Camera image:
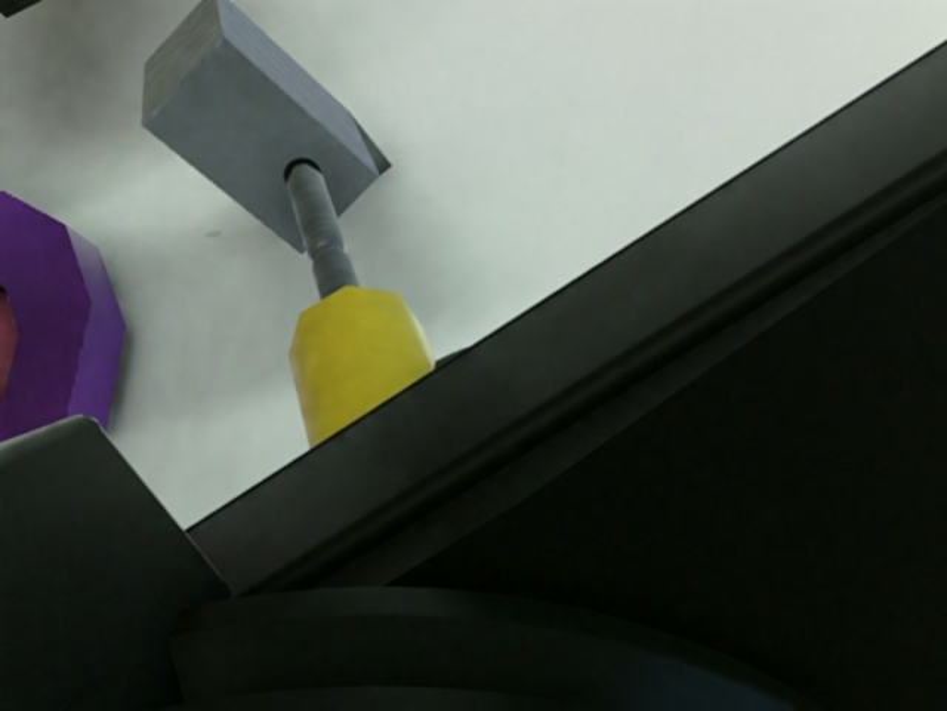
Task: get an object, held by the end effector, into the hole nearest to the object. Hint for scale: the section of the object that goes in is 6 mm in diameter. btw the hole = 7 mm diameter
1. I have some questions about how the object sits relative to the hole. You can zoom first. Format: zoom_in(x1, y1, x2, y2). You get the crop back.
zoom_in(130, 40, 400, 310)
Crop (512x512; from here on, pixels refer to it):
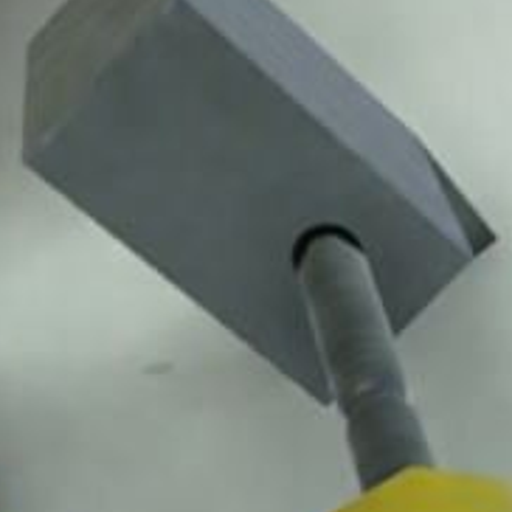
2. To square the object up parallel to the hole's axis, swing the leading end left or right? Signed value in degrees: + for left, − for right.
-0.2
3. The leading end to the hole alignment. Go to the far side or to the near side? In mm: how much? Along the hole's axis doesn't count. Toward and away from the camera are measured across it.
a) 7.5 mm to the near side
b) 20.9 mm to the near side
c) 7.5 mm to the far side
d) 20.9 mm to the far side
c
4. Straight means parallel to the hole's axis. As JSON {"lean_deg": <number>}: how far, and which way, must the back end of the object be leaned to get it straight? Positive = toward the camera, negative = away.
{"lean_deg": 8.2}
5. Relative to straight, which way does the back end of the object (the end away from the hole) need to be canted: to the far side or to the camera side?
Camera side
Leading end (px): [326, 251]
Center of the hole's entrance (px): [327, 257]
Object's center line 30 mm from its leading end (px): [385, 435]
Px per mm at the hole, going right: 10.3
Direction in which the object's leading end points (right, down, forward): [-0.27, -0.60, 0.75]
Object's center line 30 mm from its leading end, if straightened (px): [369, 388]
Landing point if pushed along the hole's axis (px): [306, 185]
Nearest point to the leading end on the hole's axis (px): [348, 327]
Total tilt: 8.2°
